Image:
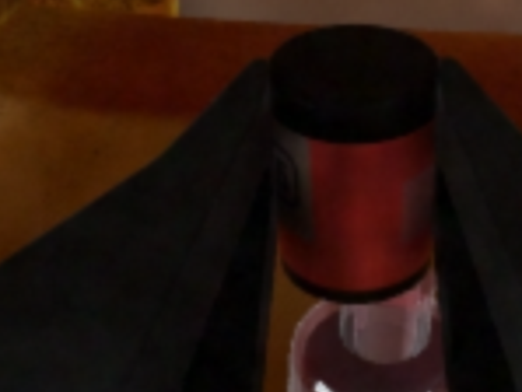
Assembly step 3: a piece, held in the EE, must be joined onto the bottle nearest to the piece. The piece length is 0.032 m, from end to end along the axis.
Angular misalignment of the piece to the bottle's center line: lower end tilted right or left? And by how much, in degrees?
right, 3.0°
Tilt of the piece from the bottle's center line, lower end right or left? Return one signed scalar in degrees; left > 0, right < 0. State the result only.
-3.0
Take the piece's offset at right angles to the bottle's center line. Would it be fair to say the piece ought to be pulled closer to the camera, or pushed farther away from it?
pulled
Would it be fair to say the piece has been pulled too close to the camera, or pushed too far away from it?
pushed
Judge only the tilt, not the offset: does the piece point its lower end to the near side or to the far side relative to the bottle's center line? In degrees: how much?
far side, 1.6°
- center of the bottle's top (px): (389, 276)
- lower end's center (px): (355, 252)
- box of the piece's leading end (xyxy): [279, 207, 431, 304]
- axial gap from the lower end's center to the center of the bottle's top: 2 mm
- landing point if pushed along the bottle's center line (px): (355, 264)
